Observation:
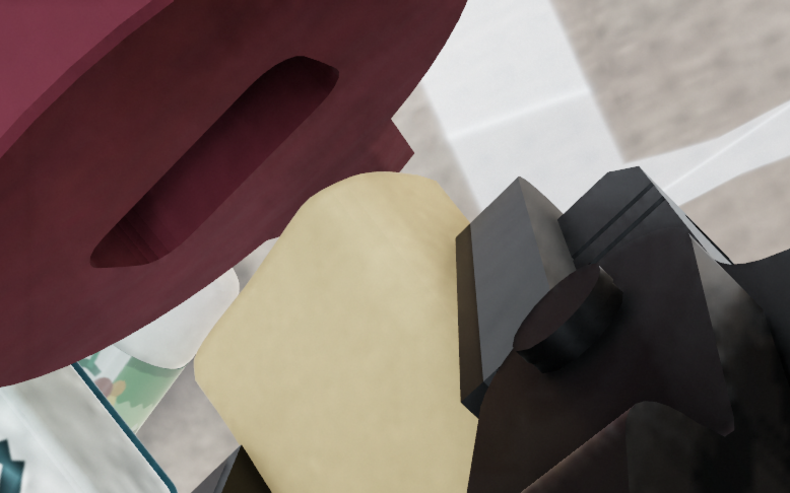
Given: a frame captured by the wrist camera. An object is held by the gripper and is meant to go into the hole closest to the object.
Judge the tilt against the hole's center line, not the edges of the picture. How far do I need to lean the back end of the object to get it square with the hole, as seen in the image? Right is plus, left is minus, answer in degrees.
4°
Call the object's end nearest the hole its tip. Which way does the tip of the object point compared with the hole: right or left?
Right
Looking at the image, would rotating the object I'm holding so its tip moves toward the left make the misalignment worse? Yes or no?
No
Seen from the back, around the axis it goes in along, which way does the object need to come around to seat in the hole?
Clockwise
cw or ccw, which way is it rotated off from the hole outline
ccw
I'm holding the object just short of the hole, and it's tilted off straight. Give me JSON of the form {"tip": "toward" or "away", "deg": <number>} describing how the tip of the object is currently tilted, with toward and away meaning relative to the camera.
{"tip": "away", "deg": 16}
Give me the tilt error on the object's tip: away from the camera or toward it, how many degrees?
Away from the camera, 16°
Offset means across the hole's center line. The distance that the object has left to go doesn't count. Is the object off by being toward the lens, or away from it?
Toward the lens, 1.6 mm.
